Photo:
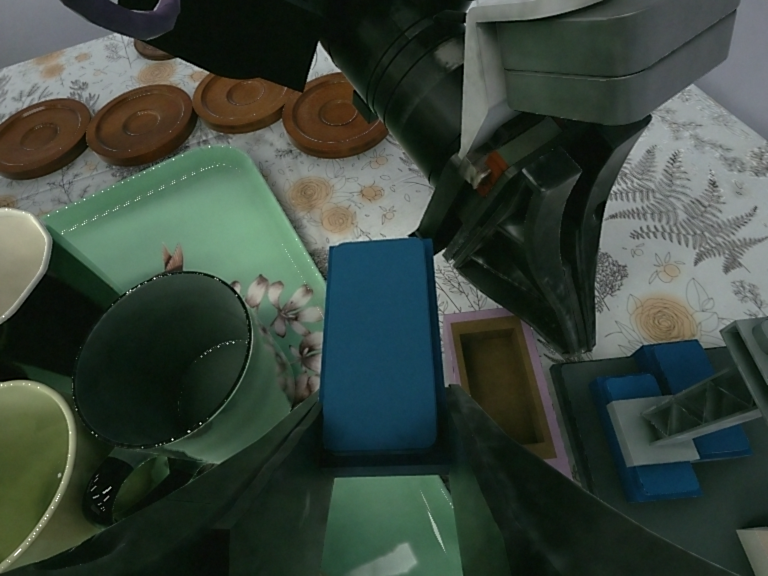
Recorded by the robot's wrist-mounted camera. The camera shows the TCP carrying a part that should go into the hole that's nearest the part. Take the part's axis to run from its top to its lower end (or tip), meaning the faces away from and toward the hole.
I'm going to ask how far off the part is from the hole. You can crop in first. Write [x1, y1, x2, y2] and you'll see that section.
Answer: [230, 176, 630, 576]
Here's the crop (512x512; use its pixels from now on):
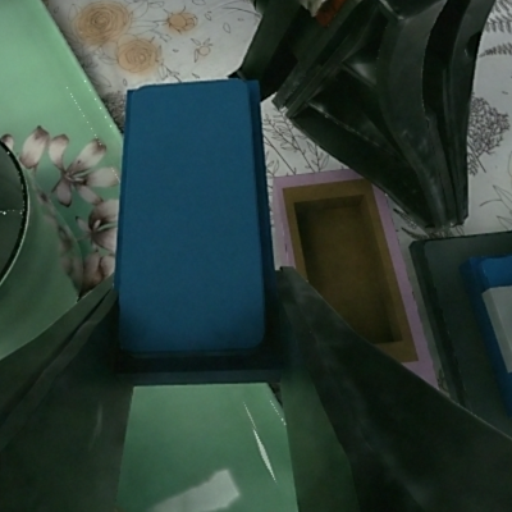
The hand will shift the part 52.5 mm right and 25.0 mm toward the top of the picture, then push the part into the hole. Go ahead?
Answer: Not yet. Twist the part 4° counterclockwise, as seen from its top. Then make that move, and guide it straight in.
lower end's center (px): (202, 239)
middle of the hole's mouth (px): (344, 266)
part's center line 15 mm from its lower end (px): (195, 215)
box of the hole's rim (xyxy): [293, 194, 403, 349]
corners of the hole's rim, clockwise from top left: (293, 202), (365, 194), (403, 341), (320, 349)
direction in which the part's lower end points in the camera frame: [0.11, 0.51, 0.86]
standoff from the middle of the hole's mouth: 114.9 mm
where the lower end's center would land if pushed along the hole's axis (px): (226, 328)
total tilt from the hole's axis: 2°
